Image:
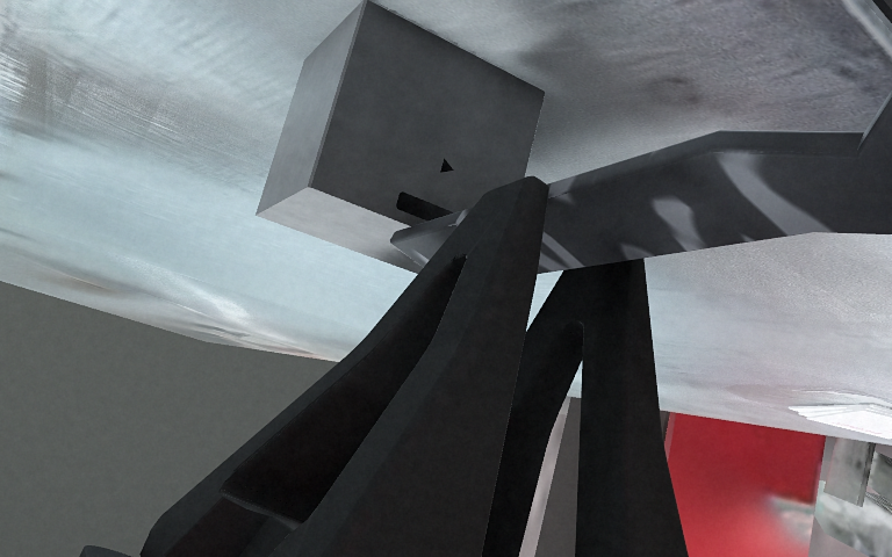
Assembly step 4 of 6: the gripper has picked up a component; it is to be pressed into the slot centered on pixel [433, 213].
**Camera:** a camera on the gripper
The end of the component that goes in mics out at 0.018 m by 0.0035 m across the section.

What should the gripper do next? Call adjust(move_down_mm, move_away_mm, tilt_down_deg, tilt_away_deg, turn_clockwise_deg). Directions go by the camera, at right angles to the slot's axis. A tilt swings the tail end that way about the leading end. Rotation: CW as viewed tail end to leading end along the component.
adjust(-9.4, 8.0, 1, 0, -16)
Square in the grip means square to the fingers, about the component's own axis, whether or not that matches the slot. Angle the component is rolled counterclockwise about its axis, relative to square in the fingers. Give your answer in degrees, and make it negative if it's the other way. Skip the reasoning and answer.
-6.4
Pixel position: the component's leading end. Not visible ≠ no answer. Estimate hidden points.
(424, 259)
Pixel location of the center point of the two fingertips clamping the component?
(564, 216)
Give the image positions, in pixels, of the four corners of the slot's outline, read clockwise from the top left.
(400, 190), (470, 219), (465, 236), (395, 208)
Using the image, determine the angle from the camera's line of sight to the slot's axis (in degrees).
28.3
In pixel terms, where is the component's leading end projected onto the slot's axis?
(444, 210)
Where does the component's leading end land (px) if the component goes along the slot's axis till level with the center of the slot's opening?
(413, 261)
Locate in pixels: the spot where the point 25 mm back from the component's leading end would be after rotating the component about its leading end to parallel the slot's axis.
(482, 248)
